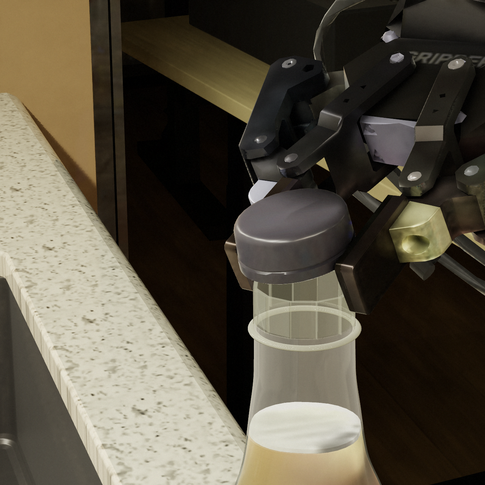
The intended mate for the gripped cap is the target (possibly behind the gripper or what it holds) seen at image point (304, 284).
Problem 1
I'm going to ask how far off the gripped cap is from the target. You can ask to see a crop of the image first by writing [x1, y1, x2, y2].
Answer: [180, 150, 400, 370]
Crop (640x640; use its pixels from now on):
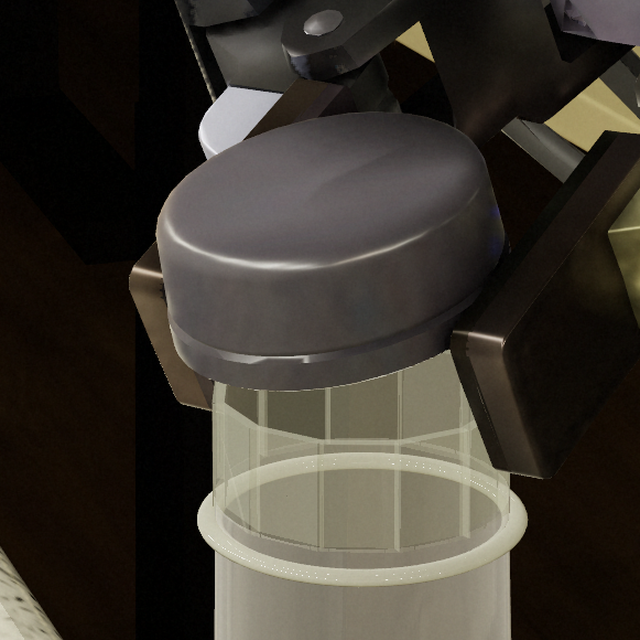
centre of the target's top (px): [360, 390]
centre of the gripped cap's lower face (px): [345, 305]
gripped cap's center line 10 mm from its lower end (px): [328, 228]
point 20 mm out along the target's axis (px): [360, 225]
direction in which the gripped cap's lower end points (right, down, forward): [0.21, 0.88, 0.43]
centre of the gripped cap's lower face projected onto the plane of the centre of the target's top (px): [345, 386]
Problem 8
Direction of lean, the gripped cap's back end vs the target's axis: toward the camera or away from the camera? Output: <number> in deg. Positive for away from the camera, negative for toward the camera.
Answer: -7
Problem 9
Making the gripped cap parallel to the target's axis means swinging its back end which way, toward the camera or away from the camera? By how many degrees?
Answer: away, 7°
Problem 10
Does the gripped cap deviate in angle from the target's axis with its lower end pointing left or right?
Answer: right
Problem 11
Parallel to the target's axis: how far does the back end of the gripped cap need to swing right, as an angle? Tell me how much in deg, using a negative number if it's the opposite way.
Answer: 11
